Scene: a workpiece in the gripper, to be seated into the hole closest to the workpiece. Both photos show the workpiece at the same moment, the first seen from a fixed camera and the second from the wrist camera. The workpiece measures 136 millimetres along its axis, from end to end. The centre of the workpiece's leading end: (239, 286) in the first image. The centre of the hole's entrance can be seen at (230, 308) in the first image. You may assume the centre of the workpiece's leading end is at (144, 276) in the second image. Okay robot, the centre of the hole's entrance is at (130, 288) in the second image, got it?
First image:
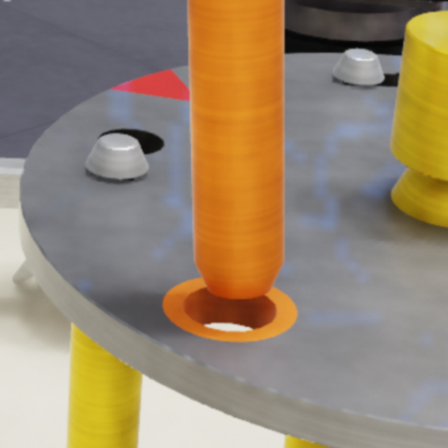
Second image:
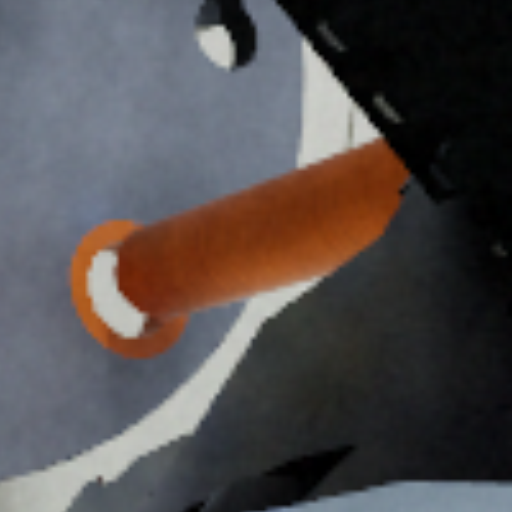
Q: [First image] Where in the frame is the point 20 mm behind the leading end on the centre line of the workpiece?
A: (237, 143)
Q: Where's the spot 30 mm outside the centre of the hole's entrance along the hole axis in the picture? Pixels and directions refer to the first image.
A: (249, 99)
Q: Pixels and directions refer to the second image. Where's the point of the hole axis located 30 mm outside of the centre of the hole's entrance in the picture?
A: (272, 235)
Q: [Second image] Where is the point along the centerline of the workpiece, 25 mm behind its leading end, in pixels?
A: (242, 245)
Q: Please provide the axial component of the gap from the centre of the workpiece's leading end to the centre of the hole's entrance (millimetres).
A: 3.2
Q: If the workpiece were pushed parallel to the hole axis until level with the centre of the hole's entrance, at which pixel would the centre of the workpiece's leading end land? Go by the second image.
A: (130, 281)
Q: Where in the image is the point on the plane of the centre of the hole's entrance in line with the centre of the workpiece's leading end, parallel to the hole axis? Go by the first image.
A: (237, 308)
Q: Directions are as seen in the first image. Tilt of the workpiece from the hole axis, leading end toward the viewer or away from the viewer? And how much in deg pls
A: 6 degrees toward
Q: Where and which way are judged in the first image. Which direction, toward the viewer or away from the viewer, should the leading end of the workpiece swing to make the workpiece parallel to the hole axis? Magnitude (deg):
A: 6 degrees away
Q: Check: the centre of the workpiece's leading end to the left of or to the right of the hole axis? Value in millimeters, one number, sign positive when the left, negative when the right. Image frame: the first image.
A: -1.0
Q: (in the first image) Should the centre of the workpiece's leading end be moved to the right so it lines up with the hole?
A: no
